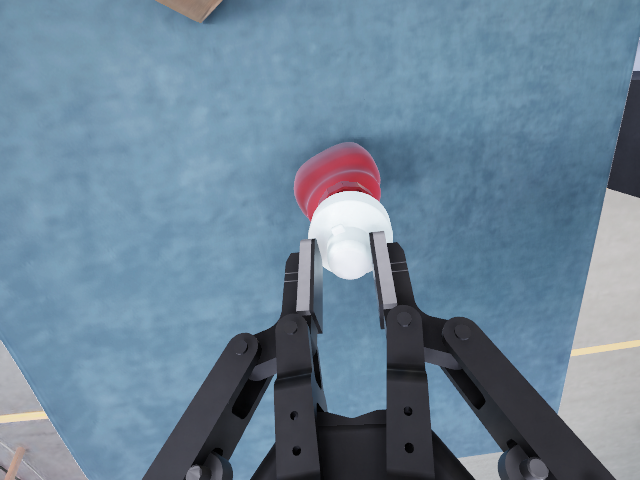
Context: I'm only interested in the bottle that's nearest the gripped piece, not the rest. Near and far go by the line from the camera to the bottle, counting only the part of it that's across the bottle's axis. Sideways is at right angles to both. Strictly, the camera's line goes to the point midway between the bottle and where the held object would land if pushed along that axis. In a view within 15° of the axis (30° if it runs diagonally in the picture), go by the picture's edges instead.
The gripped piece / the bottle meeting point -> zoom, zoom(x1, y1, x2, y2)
zoom(300, 170, 420, 290)
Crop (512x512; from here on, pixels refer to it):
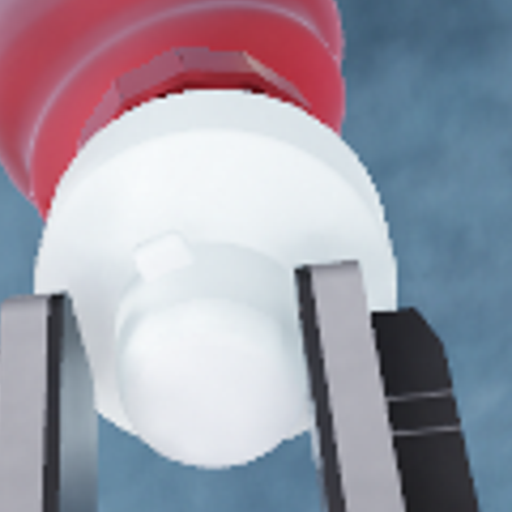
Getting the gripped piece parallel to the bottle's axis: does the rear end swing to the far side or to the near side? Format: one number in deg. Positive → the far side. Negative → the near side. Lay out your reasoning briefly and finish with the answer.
If it were straight, the gripped piece would be seen about 23° from end-on
It's seen about 25° from end-on
Its rear end leans 25 - 23 = 2° to the far side, so its leading end points to the near side
Final answer: -2
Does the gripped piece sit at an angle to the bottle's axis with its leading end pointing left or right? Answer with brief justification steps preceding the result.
Leading end at (214, 248)
30 mm back along its center line: (211, 369)
If it were straight, that would be at (252, 351)
The difference has a component of 44.2 px left
At about 9.48 px/mm, that's 44.2 / 9.48 = 4.7 mm
Its rear end leans asin(4.7 / 30) = 9° that way, so its leading end points right
Final answer: Right
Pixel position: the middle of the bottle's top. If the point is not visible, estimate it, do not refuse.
(209, 198)
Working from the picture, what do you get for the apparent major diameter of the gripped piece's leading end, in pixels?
338 px
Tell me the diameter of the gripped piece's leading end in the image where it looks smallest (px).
303 px
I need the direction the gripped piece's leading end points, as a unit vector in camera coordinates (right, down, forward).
[0.09, -0.46, 0.88]
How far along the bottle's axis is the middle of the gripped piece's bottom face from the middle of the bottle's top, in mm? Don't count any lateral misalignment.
19.8 mm
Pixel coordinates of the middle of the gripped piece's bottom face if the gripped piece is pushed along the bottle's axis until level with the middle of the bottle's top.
(195, 196)
